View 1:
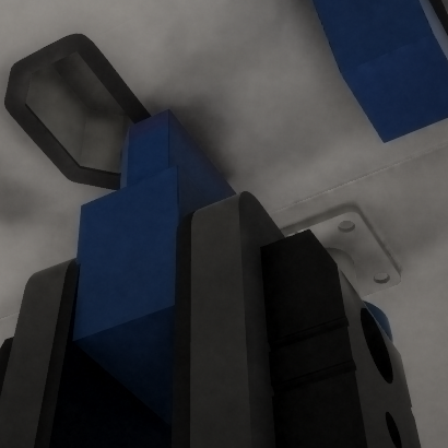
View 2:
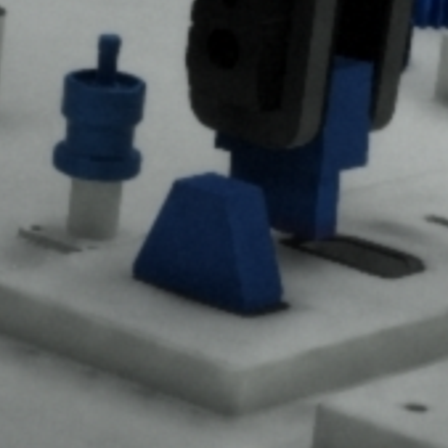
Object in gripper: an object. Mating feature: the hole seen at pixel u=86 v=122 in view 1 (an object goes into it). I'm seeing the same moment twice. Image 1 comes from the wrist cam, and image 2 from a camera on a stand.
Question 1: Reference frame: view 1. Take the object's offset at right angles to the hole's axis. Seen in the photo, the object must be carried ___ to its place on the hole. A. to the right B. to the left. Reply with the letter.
B
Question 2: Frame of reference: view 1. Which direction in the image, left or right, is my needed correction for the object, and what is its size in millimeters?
Left, 11.4 mm
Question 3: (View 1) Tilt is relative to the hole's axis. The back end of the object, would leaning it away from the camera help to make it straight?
No
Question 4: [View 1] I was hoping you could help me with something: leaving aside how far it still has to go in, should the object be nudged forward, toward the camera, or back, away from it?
forward
